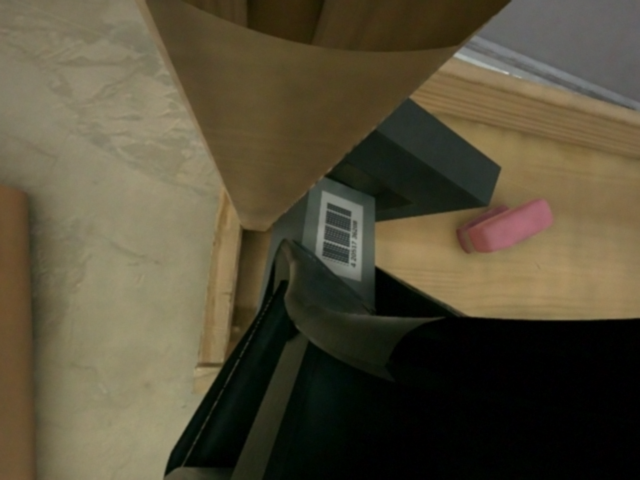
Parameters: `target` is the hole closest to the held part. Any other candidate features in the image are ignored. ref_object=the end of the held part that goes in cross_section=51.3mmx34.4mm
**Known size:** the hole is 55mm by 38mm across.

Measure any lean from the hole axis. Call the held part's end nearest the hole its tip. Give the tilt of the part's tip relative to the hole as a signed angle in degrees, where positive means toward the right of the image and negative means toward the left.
-15°
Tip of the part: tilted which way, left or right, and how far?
15° to the left
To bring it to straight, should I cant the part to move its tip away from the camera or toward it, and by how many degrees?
Tip toward the camera, 22°
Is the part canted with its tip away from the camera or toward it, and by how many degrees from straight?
Tip away from the camera, 22°
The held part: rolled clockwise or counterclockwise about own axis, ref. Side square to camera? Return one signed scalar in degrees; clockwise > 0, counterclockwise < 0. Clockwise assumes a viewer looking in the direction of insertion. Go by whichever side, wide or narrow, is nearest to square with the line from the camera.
24
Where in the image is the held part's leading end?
(320, 211)
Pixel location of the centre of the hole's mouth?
(355, 194)
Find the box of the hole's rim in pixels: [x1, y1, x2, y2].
[309, 163, 414, 214]
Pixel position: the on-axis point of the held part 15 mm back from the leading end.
(317, 235)
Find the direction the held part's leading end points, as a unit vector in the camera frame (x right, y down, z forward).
[0.09, -0.86, 0.50]
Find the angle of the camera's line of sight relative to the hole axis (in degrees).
70
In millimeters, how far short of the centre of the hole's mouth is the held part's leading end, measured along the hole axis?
16.4 mm
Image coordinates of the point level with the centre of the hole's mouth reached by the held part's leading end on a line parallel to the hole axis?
(331, 184)
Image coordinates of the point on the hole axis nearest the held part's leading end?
(343, 221)
